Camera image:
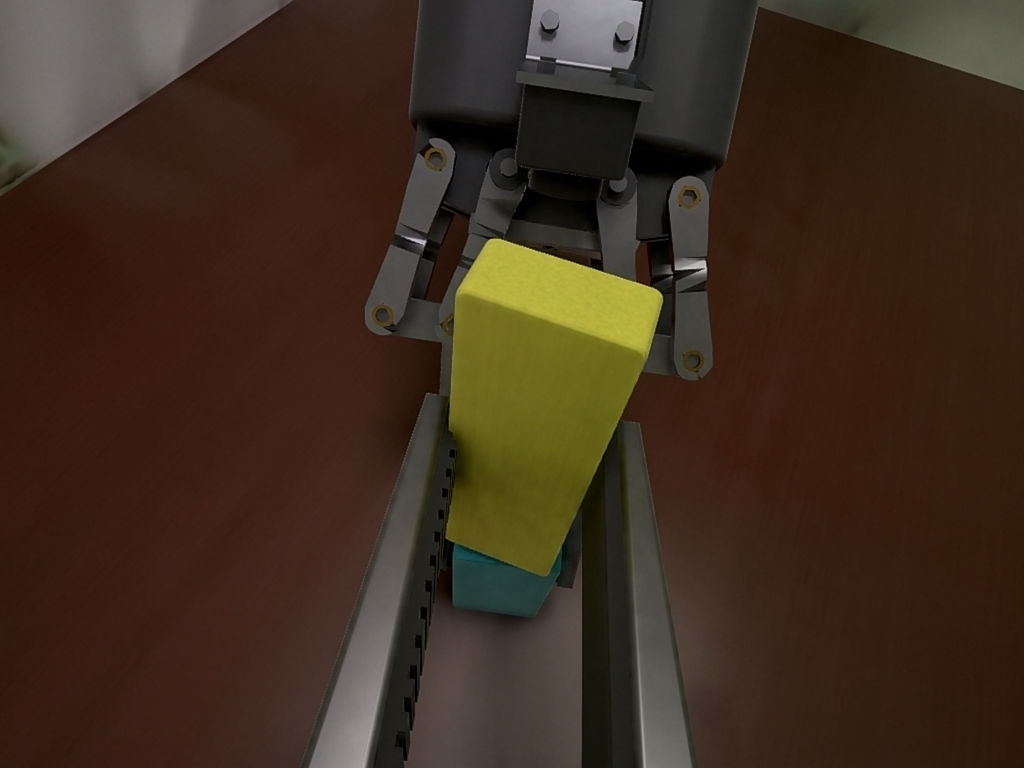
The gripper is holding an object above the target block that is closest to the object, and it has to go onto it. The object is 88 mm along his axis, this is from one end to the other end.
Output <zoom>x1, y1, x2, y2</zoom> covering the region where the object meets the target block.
<zoom>310, 130, 790, 610</zoom>
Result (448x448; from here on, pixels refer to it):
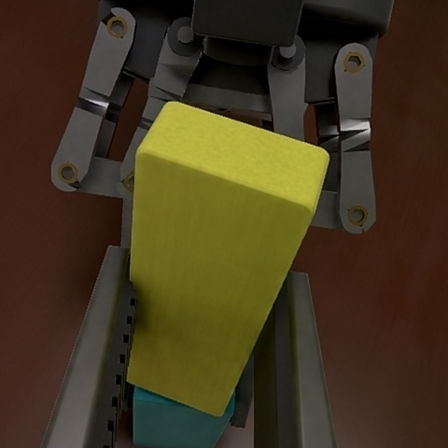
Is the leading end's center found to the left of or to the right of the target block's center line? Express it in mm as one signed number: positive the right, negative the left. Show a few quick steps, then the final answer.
Leading end at (179,378), target block at (186,381)
Gap along the axis ≈ 1.9 mm
Pushed straight on, it lands at (179,380)
Its miss has a component of 6.6 px to the left
Scale that way ≈ 3.53 px/mm
Offset = 6.6 / 3.53 = 1.9 mm
Answer: -1.9
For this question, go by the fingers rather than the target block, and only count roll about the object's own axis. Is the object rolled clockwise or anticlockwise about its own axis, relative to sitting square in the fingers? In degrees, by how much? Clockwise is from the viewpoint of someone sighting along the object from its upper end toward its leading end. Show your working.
Across its leading end, its midline runs from (133,361) to (227,397)
Square in the fingers, that would run from (129,372) to (229,385)
So it's rolled about 14° clockwise
Answer: Clockwise, 14°
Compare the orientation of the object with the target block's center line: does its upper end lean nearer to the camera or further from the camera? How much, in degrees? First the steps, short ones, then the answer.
If it were straight, the object would be seen about 18° from end-on
It's seen about 24° from end-on
Its upper end leans 24 - 18 = 6° further from the camera, so its leading end points nearer to the camera
Answer: Further, 6°
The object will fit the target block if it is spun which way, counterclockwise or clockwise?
counterclockwise
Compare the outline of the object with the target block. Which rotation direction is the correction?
Counterclockwise
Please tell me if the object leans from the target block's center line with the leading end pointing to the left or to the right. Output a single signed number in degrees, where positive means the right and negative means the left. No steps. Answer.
-1
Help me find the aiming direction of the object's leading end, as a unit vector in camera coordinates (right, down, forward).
[-0.11, 0.60, 0.79]
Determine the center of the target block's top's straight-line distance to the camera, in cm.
16.2 cm
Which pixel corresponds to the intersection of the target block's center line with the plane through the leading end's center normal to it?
(186,379)
